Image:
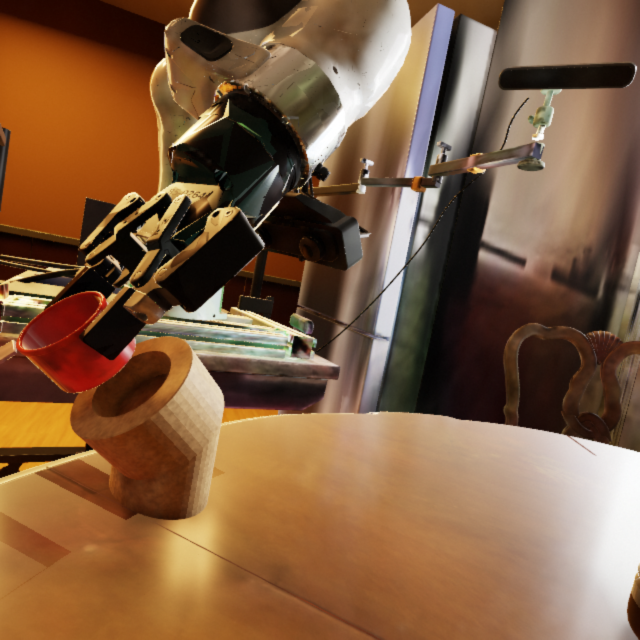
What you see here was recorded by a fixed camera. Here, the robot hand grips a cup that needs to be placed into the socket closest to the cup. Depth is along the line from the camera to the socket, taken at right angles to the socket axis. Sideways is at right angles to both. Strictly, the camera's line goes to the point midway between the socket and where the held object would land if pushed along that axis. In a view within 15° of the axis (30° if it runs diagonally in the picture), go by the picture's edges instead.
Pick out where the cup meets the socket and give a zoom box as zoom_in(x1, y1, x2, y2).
zoom_in(0, 270, 220, 490)
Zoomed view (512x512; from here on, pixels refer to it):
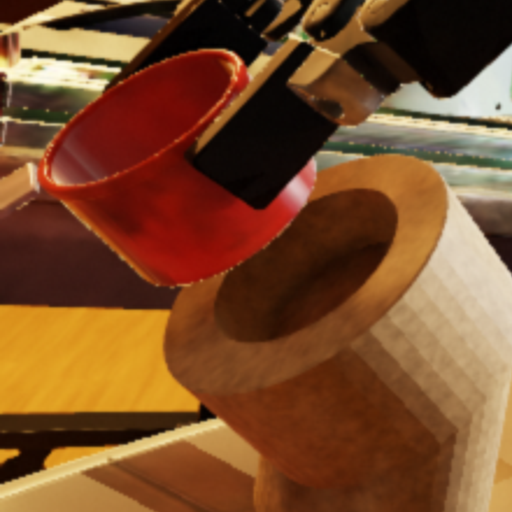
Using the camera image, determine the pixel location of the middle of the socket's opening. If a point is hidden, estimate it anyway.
(306, 260)
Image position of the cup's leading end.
(229, 213)
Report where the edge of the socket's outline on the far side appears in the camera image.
(272, 224)
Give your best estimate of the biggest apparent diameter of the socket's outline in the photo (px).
216 px
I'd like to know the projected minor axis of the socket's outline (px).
105 px
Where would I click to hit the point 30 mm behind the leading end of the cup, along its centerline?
(155, 131)
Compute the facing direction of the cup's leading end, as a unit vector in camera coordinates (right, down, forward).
[0.29, 0.73, 0.62]
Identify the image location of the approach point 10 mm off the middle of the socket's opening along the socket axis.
(283, 234)
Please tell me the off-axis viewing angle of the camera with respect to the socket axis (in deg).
58 degrees
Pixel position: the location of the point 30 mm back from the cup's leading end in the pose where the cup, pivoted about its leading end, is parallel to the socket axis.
(154, 131)
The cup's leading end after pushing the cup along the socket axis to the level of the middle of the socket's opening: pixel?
(254, 240)
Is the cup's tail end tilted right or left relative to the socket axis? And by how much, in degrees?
Right, 1 degree
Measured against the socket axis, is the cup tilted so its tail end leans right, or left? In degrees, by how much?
Right, 1 degree
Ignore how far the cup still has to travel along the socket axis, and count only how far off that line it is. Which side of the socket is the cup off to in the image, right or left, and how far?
Left, 6 mm
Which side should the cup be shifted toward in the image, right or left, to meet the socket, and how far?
Right, 6 mm
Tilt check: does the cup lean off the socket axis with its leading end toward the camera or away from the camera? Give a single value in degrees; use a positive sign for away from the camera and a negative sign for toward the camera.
1
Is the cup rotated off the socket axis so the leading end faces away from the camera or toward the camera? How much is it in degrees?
Away, 1 degree
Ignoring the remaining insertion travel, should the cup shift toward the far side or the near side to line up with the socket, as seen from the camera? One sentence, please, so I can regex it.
It should shift toward the near side.
